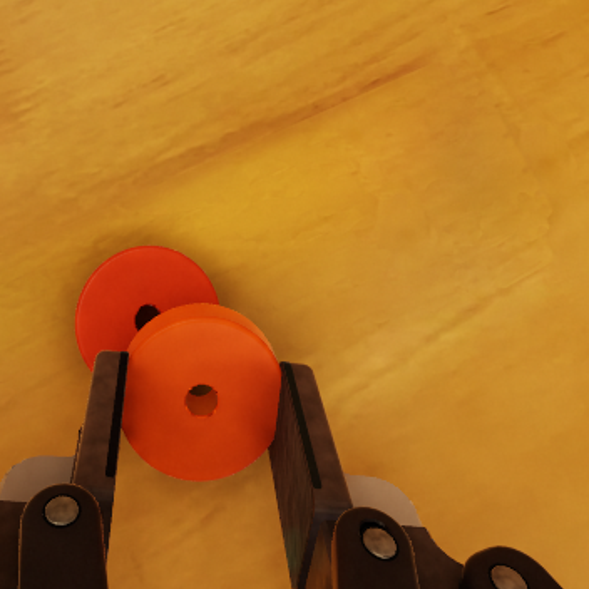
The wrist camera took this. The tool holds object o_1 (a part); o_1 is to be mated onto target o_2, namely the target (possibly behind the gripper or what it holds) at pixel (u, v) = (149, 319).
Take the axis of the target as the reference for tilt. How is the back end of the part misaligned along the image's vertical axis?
Tilted down
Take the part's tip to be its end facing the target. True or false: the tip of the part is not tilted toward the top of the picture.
False
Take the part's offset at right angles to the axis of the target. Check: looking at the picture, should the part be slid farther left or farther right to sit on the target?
Farther left
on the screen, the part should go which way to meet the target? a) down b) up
b
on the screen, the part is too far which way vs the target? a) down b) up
a
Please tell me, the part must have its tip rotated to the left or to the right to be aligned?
To the left.
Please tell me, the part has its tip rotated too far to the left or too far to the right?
Too far to the right.
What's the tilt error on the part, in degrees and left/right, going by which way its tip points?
5° right
